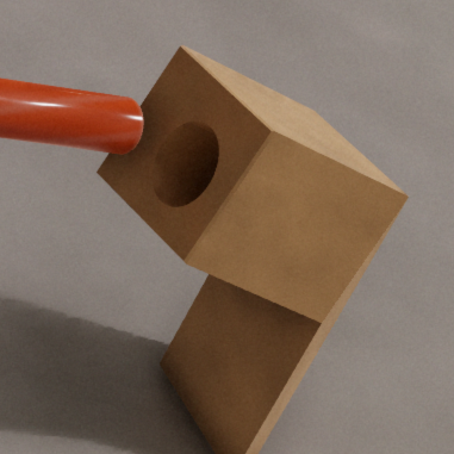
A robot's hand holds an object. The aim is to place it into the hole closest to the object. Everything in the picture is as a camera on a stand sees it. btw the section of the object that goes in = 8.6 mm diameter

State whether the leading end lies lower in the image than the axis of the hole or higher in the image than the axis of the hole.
Higher

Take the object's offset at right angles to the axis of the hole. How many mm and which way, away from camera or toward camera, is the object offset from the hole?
9 mm away from the camera.

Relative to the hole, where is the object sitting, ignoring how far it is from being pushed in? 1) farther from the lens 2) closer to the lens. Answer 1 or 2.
1
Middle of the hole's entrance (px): [185, 164]
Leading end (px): [126, 126]
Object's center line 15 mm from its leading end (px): [46, 114]
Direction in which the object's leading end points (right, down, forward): [0.78, 0.07, 0.63]
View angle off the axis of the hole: 48°

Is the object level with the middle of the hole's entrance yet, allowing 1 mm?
No
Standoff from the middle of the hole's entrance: 5 mm
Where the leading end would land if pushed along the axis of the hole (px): [151, 137]
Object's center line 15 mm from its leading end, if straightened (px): [56, 93]
